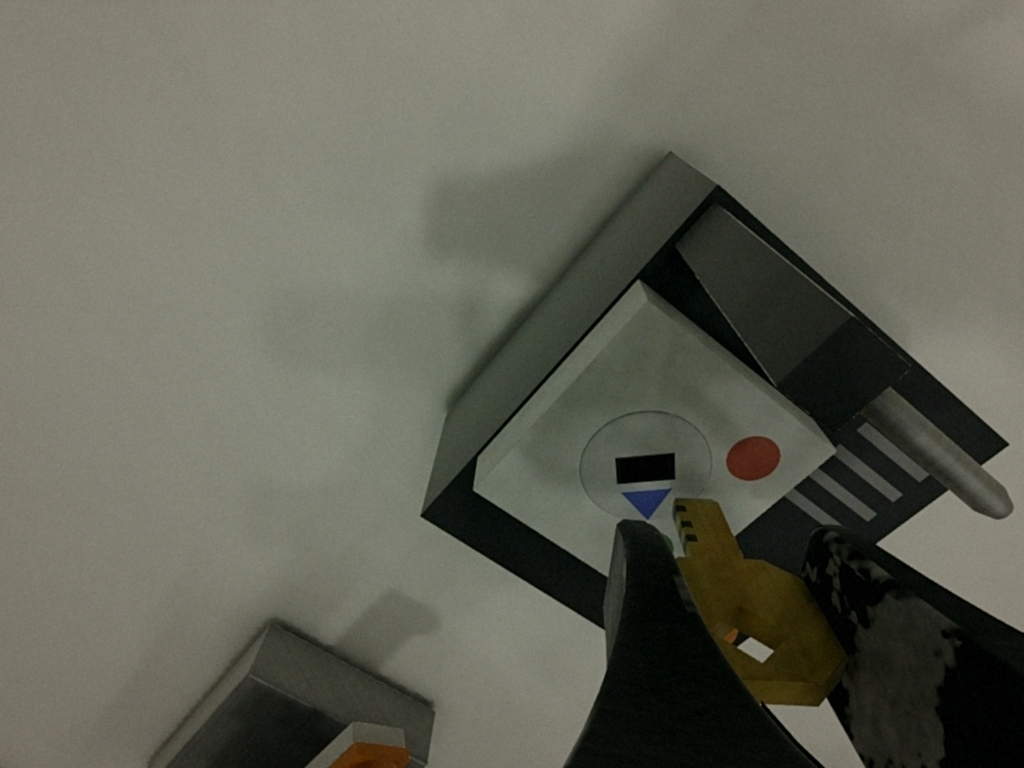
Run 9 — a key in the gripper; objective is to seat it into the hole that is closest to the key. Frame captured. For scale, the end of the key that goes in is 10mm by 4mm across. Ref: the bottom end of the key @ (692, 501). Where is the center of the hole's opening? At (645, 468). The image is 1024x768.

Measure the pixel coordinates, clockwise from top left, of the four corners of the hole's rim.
(618, 459), (671, 455), (672, 477), (619, 481)

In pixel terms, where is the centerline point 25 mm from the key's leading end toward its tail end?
(719, 571)

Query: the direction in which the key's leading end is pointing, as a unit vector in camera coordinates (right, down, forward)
[0.05, -0.36, 0.93]

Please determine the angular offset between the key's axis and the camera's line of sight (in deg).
33

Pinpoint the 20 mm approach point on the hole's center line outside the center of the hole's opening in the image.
(660, 524)

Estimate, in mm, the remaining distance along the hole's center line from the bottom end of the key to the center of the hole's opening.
3.8 mm

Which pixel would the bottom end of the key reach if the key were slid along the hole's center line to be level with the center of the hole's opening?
(688, 491)

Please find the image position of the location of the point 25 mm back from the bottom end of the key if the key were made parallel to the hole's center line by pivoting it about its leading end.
(719, 580)

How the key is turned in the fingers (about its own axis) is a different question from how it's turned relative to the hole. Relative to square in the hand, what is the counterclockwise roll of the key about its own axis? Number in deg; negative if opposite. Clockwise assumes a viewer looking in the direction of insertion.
3

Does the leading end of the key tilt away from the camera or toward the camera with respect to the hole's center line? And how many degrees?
5 deg away

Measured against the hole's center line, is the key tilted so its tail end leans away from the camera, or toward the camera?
Toward

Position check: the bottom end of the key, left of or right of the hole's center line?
Right

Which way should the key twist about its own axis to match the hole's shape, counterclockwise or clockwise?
Counterclockwise

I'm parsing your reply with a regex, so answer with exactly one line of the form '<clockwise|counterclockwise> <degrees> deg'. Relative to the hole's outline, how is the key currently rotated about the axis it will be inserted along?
clockwise 8 deg

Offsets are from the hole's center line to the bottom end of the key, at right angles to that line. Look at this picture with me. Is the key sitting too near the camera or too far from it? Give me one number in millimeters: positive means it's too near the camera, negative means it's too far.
-9.3 mm

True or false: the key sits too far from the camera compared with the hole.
True

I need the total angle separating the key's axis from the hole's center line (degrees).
5
